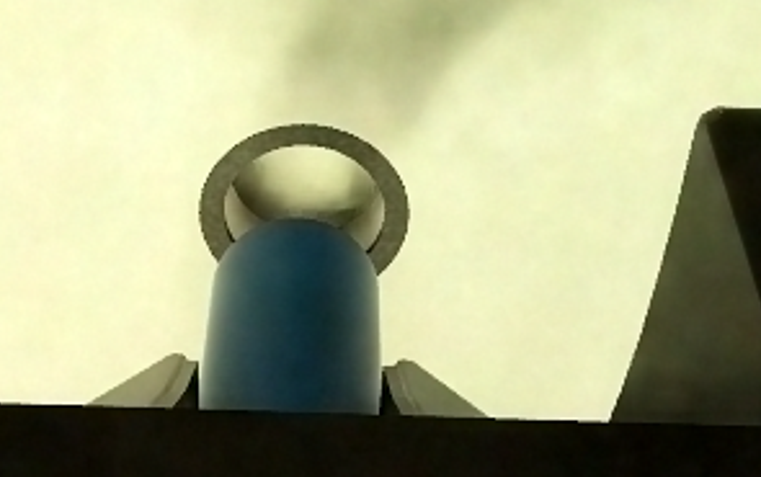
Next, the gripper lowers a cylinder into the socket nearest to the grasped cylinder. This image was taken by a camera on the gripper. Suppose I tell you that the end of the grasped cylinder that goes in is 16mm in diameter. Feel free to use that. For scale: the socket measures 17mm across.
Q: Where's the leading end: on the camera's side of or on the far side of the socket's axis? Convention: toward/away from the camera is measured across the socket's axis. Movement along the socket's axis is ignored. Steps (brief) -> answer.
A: Leading end at [295, 291], socket at [304, 214]
Gap along the axis ≈ 18.7 mm
Pushed straight in, it lands at [303, 170]
Its miss has a component of 44.3 px towards the camera
Scale that way ≈ 7.99 px/mm
Offset = 44.3 / 7.99 = 5.5 mm
Answer: camera's side
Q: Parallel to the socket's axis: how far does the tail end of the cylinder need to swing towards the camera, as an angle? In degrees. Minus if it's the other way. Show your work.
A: If it were straight, the cylinder would be seen about 40° from end-on
It's seen about 32° from end-on
Its tail end leans 40 - 32 = 8° towards the camera, so its leading end points away from the camera
Answer: -8
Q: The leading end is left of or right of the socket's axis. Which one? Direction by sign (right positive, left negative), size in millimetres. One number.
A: -0.4
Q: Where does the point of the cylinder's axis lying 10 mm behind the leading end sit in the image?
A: [292, 354]
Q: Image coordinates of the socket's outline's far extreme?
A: [300, 281]
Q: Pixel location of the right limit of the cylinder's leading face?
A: [379, 295]
